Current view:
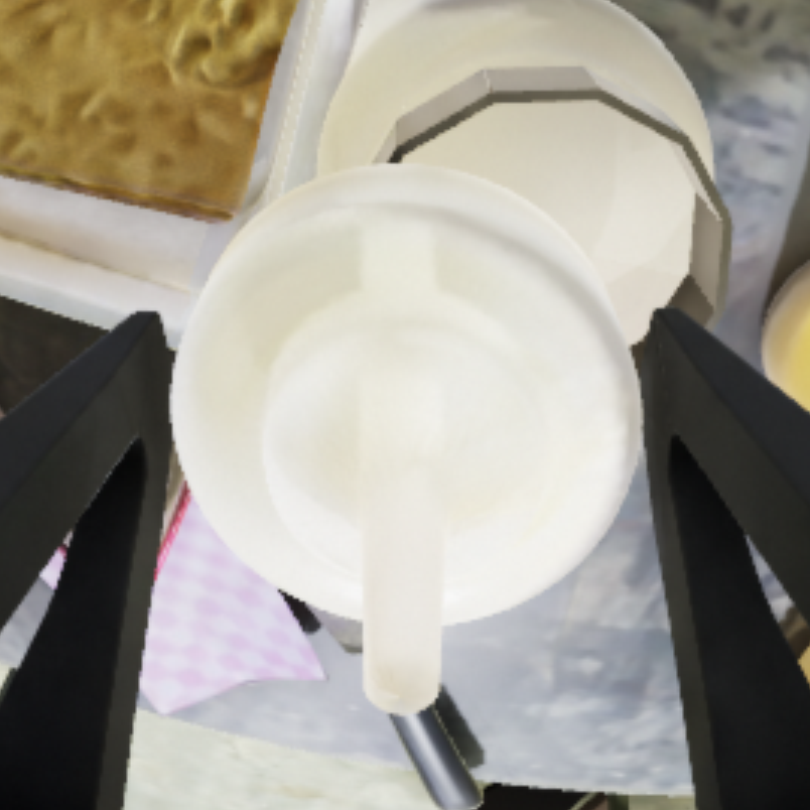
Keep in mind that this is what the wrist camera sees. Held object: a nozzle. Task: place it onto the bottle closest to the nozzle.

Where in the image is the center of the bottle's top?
[543, 279]
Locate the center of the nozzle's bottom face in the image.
[406, 378]
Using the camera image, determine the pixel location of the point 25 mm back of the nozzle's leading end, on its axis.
[404, 490]
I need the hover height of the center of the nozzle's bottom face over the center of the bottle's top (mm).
4.7 mm
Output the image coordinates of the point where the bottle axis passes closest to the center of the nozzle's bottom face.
[547, 295]
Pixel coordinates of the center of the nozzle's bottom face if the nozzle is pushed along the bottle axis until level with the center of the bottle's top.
[407, 360]
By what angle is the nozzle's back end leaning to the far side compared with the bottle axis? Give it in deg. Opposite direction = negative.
-3
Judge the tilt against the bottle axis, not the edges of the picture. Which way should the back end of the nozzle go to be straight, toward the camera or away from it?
Away from the camera, by 3°.
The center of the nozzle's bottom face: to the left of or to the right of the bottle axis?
Left
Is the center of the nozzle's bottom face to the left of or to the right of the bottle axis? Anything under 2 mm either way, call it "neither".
Left
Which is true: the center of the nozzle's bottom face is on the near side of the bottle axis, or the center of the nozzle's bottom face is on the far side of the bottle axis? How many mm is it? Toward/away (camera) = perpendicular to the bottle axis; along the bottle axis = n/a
Far side, 9.1 mm
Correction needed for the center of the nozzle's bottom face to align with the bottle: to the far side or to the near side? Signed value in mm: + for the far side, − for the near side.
-9.1
